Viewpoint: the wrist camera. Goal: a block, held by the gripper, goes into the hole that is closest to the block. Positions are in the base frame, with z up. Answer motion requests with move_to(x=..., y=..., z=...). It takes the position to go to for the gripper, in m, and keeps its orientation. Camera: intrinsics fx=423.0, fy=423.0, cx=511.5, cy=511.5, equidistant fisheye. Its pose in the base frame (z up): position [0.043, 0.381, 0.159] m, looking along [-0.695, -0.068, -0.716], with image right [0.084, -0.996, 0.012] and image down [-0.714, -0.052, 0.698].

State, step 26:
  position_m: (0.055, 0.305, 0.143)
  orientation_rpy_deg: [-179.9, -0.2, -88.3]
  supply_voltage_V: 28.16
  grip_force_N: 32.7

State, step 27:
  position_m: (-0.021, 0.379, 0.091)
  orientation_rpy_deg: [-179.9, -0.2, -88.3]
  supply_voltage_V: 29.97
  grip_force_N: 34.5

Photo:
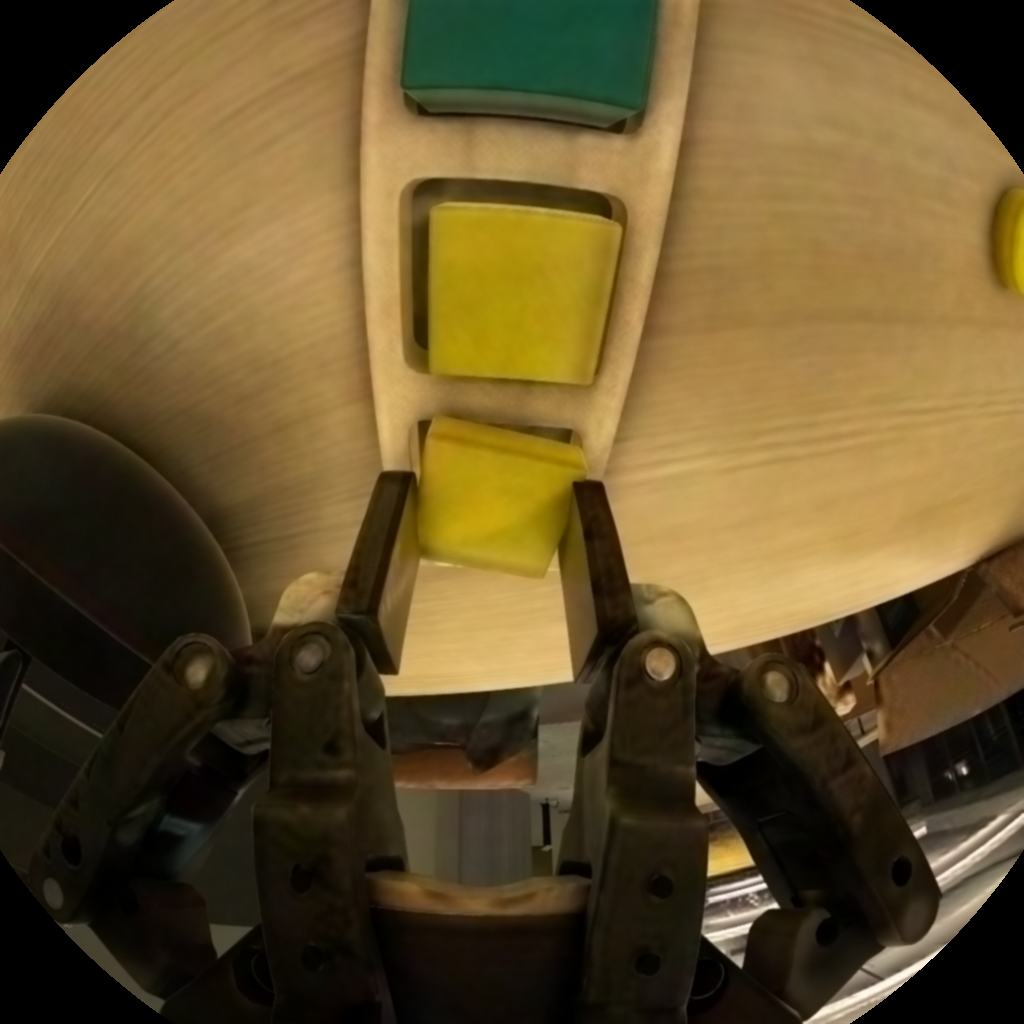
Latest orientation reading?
[-179.9, -0.2, -88.3]
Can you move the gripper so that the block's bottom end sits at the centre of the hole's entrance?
move_to(x=-0.026, y=0.379, z=0.086)
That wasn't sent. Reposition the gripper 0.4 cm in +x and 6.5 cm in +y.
move_to(x=-0.017, y=0.444, z=0.091)
